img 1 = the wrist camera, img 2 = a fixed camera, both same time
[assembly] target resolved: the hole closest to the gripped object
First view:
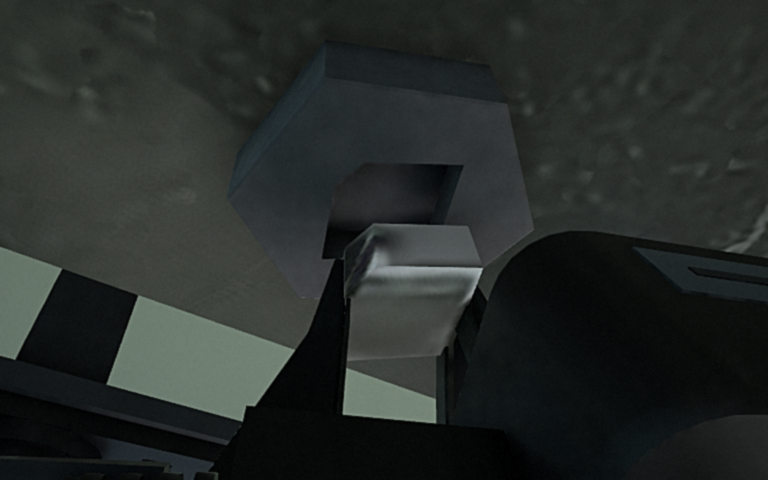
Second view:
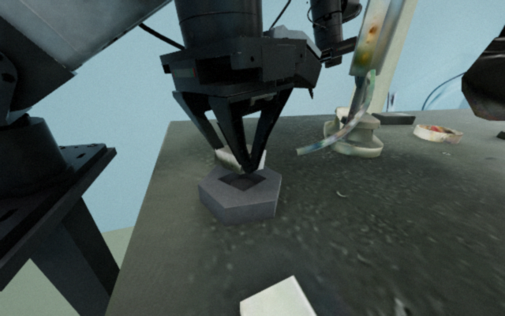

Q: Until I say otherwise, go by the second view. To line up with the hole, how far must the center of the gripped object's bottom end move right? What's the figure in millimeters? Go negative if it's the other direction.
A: 3
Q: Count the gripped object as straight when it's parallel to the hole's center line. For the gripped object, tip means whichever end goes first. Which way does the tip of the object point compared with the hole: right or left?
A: Left
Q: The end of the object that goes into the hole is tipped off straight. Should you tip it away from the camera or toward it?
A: away
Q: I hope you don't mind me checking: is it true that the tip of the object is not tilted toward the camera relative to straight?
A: No
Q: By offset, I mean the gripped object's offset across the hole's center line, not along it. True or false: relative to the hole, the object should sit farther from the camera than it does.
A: True
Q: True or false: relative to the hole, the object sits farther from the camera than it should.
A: False
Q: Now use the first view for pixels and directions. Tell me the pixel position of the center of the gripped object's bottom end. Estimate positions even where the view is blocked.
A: x=395, y=277
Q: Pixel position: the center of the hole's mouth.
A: x=387, y=215
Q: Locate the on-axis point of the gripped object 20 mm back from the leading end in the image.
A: x=401, y=323
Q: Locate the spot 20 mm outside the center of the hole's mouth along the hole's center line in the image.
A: x=392, y=261
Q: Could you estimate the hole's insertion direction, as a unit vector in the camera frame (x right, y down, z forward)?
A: [-0.06, -0.68, 0.73]
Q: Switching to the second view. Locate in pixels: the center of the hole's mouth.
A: x=242, y=178
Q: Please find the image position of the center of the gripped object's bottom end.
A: x=239, y=166
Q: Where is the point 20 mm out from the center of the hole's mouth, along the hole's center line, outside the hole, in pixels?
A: x=242, y=163
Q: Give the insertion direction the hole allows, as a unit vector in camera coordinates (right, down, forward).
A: [-0.04, 0.89, 0.45]
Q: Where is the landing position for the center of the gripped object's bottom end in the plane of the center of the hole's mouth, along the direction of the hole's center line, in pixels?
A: x=239, y=181
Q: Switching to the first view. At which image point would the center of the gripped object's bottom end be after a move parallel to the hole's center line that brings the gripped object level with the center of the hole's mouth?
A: x=391, y=232
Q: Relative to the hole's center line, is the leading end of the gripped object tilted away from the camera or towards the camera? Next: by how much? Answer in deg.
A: Away, 11°
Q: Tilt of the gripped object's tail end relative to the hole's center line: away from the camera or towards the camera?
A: Towards
